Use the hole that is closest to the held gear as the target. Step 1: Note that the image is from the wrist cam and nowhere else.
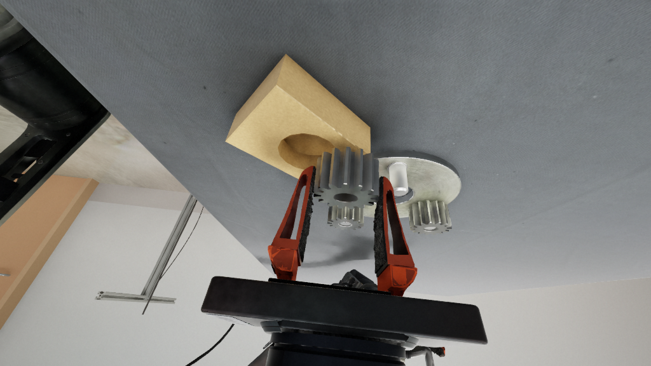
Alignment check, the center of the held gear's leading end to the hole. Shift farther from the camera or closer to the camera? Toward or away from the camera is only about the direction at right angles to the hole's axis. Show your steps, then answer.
Leading end at (347, 164), hole at (308, 154)
Gap along the axis ≈ 7.0 mm
Pushed straight in, it lands at (348, 155)
Its miss has a component of 2.5 px closer to the camera
Scale that way ≈ 0.85 px/mm
Offset = 2.5 / 0.85 = 2.9 mm
Final answer: Farther
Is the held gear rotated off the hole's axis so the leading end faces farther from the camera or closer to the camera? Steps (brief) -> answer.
If it were straight, the held gear would be seen about 55° from end-on
It's seen about 60° from end-on
Its tail end leans 60 - 55 = 5° farther from the camera, so its leading end points closer to the camera
Final answer: Closer
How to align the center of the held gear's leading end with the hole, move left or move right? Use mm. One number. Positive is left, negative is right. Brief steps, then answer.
Leading end at (347, 164), hole at (308, 154)
Gap along the axis ≈ 7.0 mm
Pushed straight in, it lands at (348, 155)
Its miss has a component of 39.9 px right
Scale that way ≈ 1.41 px/mm
Offset = 39.9 / 1.41 = 28.3 mm
Final answer: +28.3
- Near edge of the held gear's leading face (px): (352, 146)
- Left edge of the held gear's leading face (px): (317, 160)
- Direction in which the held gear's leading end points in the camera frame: [0.09, -0.90, 0.43]
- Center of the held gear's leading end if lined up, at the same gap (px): (306, 162)
